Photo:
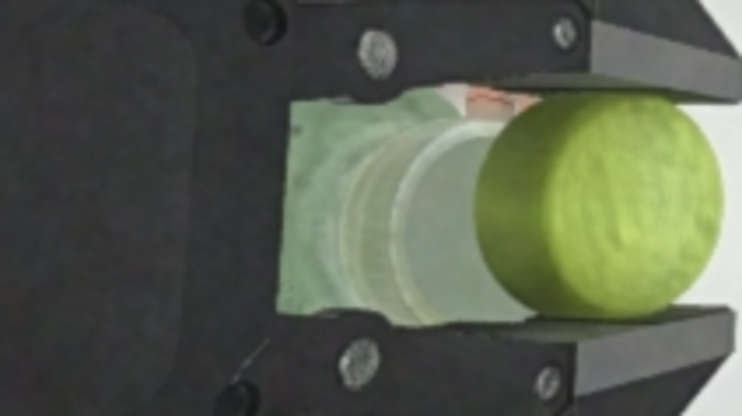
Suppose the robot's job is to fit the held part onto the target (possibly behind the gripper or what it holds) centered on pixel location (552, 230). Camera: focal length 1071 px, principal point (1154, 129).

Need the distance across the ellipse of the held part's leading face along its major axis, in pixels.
229 px
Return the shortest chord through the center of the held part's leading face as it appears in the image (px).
200 px
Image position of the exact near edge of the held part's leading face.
(471, 205)
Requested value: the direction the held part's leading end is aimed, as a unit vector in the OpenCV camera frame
[-0.92, 0.03, 0.38]
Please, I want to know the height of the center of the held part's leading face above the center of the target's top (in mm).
3 mm
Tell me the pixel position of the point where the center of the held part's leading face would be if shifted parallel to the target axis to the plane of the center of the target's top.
(564, 204)
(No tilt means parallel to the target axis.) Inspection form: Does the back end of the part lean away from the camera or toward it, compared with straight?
The back end leans 10° toward the camera.
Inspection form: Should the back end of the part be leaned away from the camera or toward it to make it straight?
The back end should be leaned 10° away from the camera.
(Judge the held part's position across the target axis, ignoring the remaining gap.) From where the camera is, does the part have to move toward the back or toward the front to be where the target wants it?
front
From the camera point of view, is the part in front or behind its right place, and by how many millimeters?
Behind, 2 mm
